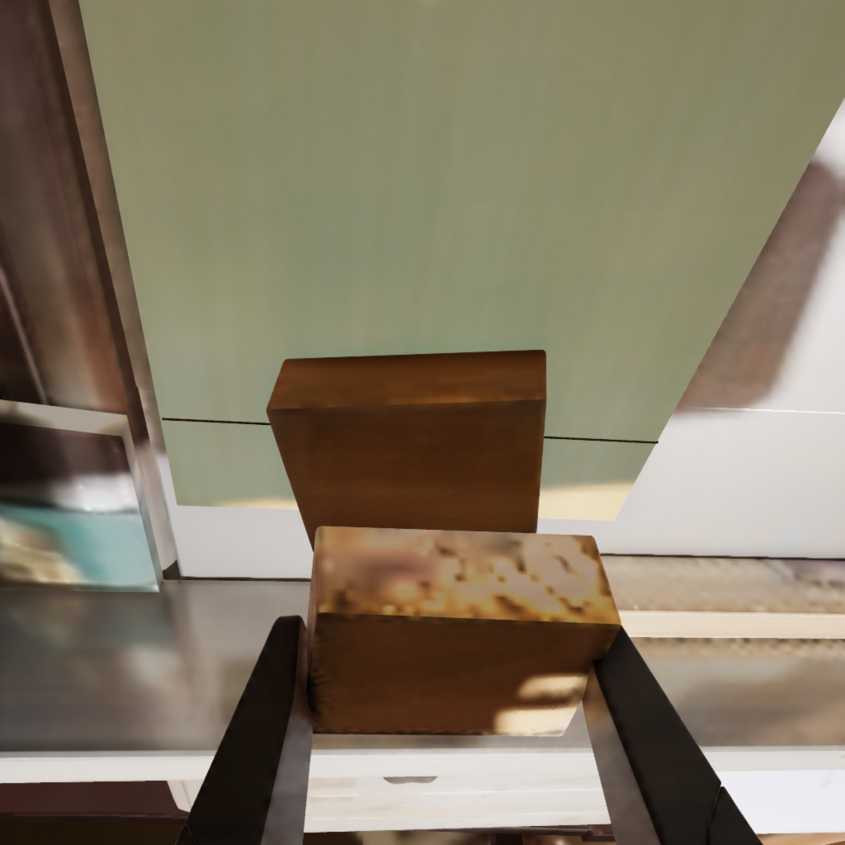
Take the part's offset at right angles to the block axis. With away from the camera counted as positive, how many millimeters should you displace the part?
-5.7 mm
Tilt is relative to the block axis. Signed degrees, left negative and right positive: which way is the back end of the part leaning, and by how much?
-2°
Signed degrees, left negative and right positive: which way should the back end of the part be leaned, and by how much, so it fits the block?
+2°
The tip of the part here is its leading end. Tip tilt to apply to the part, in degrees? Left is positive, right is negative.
+2°
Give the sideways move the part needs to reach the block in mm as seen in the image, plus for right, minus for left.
-2.9 mm
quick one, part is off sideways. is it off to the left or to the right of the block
to the right
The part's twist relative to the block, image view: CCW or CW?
CW
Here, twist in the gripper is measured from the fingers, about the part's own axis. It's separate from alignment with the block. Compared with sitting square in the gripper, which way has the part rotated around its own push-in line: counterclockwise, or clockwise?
It has rotated clockwise, by 11 degrees.
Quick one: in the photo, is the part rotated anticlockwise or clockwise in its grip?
It's rotated clockwise in its grip.
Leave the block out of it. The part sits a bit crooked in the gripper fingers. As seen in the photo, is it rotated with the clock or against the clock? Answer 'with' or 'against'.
with
